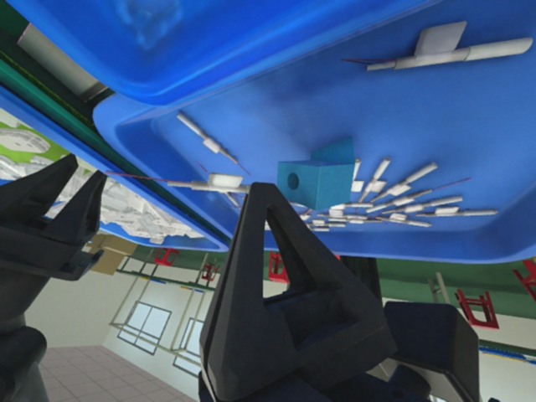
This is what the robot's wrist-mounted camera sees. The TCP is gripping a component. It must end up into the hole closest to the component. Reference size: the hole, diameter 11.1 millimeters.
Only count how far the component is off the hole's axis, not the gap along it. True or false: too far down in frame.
True

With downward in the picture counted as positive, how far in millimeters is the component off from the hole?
+4.8 mm

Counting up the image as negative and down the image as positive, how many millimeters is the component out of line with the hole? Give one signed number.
+4.8 mm

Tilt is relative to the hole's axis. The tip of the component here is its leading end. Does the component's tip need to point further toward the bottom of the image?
No

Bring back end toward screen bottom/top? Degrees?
Toward screen bottom, 12°

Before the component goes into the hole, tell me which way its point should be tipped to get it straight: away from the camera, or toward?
Away

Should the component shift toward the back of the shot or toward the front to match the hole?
Toward the front

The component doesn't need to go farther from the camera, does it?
No, it doesn't.

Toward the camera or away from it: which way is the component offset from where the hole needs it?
Away
